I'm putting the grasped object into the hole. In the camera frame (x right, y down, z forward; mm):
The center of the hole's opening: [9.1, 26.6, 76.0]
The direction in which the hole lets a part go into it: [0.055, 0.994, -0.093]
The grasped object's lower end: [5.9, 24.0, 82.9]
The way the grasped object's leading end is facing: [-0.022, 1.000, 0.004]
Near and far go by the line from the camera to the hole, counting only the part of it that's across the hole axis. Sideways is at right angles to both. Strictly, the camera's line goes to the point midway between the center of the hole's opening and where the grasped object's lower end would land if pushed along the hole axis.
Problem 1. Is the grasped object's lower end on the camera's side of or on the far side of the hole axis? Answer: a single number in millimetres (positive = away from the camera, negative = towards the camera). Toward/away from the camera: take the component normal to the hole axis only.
6
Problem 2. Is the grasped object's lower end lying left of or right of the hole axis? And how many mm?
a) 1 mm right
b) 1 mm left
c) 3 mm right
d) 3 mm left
d
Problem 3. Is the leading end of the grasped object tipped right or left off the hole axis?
left
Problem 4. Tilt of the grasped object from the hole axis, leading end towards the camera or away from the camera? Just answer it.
away
